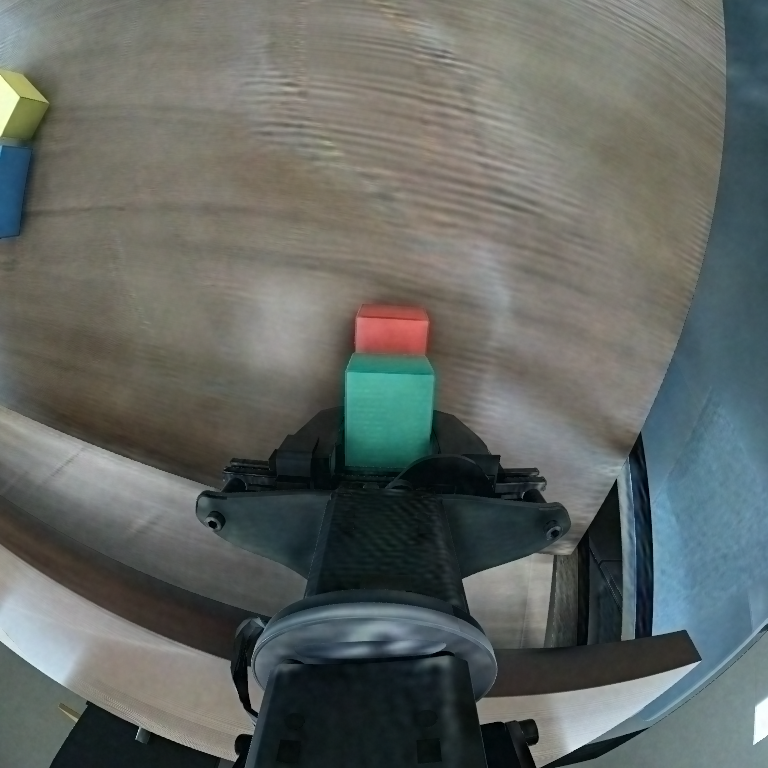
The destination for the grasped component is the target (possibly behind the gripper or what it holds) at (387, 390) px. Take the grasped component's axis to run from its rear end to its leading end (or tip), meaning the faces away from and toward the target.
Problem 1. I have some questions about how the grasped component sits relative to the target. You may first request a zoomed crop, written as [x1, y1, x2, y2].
[240, 260, 610, 630]
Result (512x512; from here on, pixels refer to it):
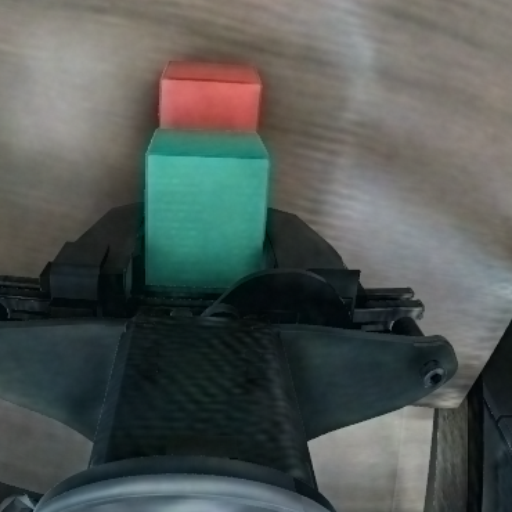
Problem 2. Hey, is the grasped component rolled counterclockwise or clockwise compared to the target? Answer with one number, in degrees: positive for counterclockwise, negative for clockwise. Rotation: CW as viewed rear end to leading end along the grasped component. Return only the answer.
2
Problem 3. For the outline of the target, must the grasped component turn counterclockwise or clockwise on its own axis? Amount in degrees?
clockwise, 2 degrees
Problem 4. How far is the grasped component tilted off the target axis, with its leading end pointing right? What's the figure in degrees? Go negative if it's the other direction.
-1
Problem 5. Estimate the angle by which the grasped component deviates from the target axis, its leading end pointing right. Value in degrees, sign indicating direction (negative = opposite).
-1
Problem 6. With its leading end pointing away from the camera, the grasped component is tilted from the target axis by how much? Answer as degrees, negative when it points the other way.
5
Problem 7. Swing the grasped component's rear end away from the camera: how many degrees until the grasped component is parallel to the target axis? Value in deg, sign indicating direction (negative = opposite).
5
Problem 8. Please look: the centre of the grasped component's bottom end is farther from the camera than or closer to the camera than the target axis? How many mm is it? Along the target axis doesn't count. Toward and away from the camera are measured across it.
farther, 13.2 mm
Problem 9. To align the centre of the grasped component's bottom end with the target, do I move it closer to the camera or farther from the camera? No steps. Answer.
closer
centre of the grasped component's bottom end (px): [202, 228]
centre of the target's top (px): [204, 180]
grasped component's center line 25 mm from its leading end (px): [202, 265]
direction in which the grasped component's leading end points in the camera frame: [0.01, -0.29, 0.96]
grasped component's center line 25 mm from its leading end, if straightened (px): [200, 272]
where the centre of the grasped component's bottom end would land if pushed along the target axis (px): [203, 220]
